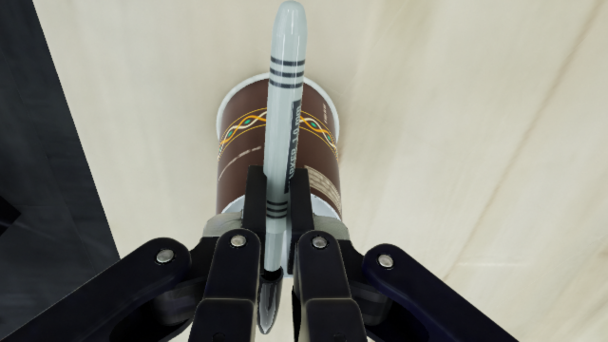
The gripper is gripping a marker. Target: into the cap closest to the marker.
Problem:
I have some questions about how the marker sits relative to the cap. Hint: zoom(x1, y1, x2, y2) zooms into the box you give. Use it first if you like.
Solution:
zoom(210, 210, 310, 310)
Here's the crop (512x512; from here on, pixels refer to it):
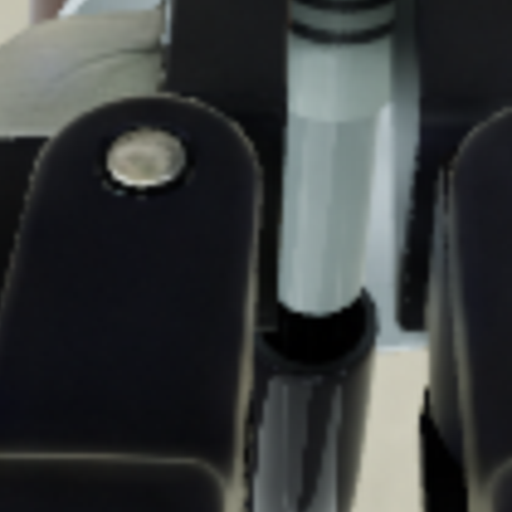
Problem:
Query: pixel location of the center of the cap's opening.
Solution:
[312, 318]
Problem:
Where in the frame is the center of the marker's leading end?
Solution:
[316, 275]
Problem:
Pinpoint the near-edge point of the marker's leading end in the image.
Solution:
[313, 314]
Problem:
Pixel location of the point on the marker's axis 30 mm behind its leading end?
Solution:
[335, 40]
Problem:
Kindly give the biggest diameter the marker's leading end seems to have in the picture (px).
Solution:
96 px
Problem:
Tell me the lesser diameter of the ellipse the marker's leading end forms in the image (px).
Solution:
76 px
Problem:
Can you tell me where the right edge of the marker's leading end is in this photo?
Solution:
[364, 278]
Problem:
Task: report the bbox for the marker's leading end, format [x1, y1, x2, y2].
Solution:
[268, 237, 364, 314]
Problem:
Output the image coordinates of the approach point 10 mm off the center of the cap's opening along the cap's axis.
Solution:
[319, 247]
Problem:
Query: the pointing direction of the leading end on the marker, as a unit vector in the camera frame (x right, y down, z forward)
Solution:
[-0.11, 0.82, 0.56]
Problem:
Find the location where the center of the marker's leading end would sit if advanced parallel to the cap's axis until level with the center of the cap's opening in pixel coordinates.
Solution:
[314, 302]
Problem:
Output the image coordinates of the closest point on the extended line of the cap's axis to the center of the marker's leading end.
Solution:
[315, 291]
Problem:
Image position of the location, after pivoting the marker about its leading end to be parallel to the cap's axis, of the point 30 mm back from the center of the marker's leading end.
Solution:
[340, 38]
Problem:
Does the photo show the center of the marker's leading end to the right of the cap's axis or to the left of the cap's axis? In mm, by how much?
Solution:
0.0 mm
